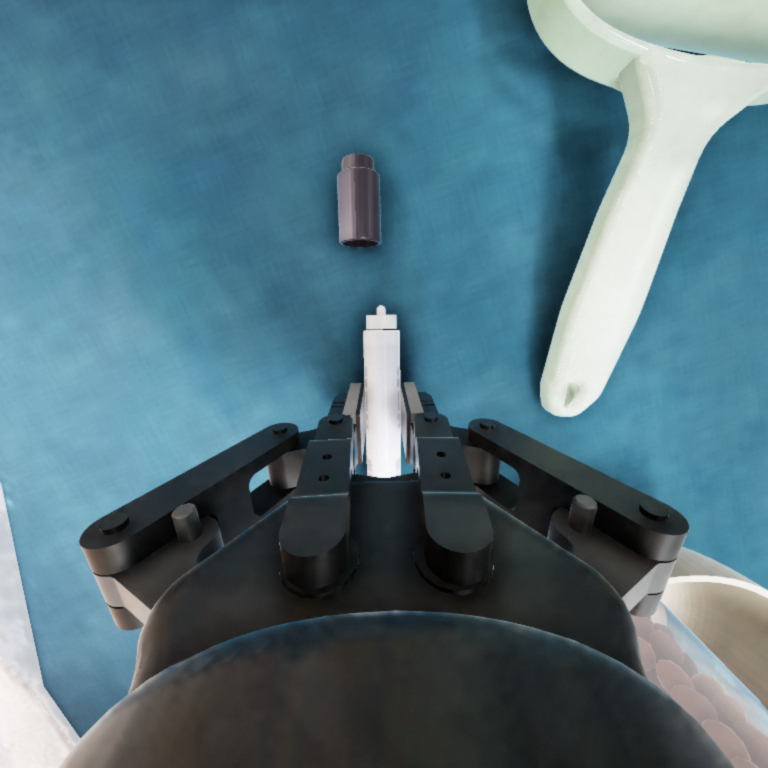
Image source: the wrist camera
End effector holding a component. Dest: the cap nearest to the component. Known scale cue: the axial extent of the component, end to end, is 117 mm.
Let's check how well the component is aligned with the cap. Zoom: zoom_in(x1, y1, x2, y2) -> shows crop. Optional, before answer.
zoom_in(270, 210, 490, 430)
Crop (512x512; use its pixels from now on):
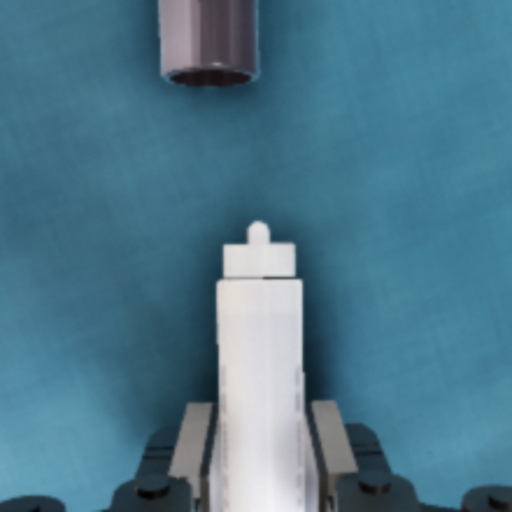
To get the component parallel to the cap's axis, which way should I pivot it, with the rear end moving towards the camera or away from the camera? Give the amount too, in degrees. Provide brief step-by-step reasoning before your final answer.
If it were straight, the component would be seen about 89° from end-on
It's seen about 86° from end-on
Its rear end leans 89 - 86 = 3° towards the camera, so its leading end points away from the camera
Final answer: 3° away
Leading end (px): [258, 221]
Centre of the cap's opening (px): [210, 78]
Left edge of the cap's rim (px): [169, 79]
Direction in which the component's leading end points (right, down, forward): [-0.02, -0.98, -0.17]
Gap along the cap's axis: 25.9 mm
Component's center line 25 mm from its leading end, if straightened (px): [260, 349]
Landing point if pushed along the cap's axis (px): [255, 79]
